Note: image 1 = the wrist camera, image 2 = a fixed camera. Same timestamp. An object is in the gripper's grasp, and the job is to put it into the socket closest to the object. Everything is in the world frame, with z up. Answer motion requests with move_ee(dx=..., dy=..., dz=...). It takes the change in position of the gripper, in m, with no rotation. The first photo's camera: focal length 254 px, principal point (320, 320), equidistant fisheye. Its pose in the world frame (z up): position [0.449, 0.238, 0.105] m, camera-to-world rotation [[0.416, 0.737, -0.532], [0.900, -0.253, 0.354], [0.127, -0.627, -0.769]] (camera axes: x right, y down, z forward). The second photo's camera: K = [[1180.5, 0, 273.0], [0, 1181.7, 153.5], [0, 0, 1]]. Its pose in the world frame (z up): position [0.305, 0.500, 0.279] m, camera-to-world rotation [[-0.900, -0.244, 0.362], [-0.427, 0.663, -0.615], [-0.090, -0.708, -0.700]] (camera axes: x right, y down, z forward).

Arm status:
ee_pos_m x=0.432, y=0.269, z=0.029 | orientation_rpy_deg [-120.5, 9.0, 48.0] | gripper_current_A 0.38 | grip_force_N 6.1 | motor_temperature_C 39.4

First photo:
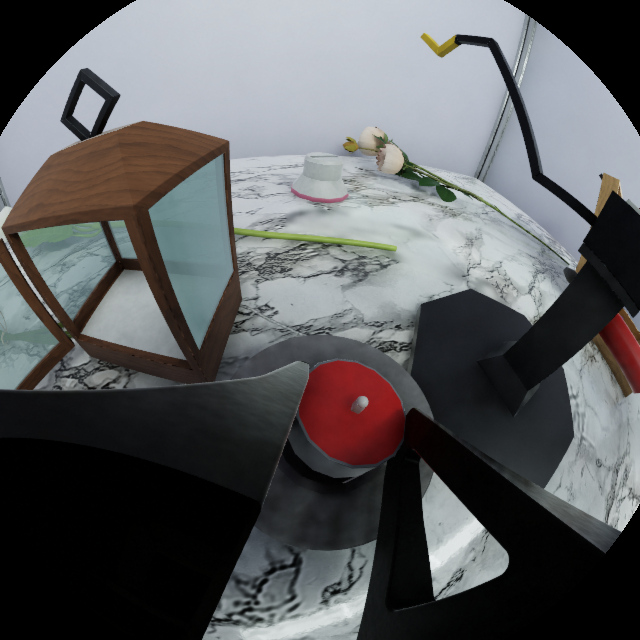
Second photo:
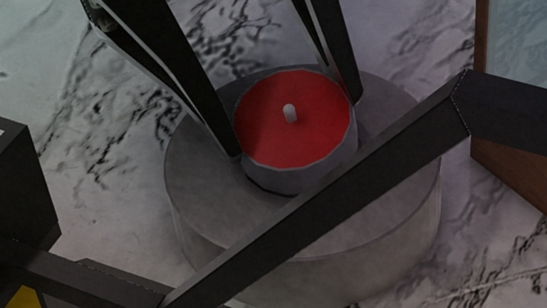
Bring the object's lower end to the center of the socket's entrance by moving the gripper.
move_ee(dx=0.000, dy=-0.002, dz=-0.006)
